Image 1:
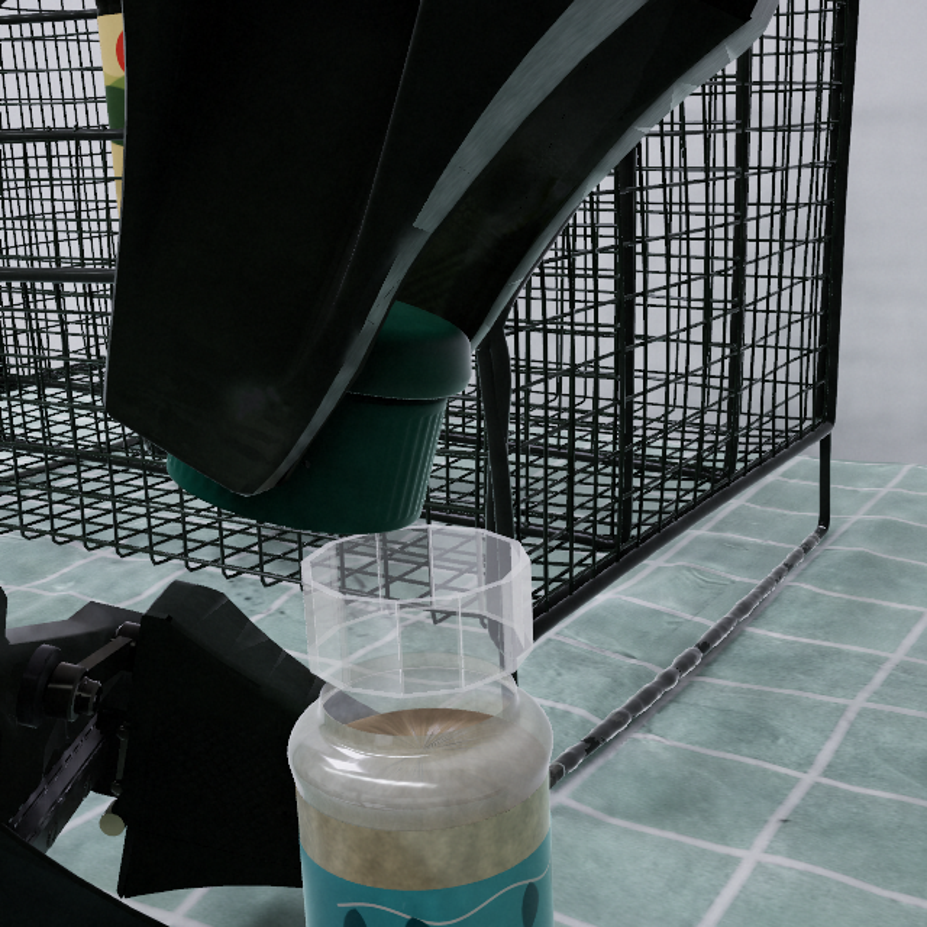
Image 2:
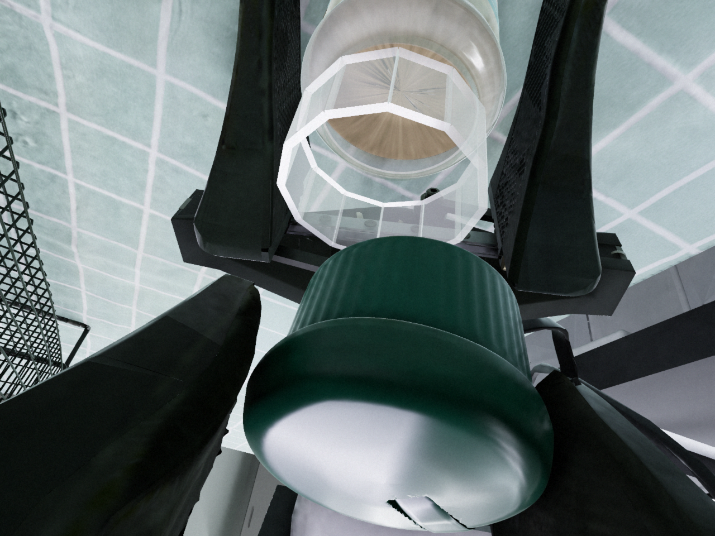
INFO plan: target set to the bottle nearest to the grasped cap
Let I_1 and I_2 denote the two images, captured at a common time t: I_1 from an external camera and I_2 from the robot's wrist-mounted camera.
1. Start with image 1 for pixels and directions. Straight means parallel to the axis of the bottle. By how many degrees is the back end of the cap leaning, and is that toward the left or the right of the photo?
15°, toward the right.
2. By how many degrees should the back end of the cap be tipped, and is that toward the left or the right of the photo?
15°, toward the left.
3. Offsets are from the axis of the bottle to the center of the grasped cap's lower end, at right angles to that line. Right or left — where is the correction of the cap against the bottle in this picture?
Right
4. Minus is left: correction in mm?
15 mm
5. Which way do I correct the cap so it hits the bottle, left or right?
right
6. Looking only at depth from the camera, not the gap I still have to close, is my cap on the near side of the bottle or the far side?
It's on the near side.
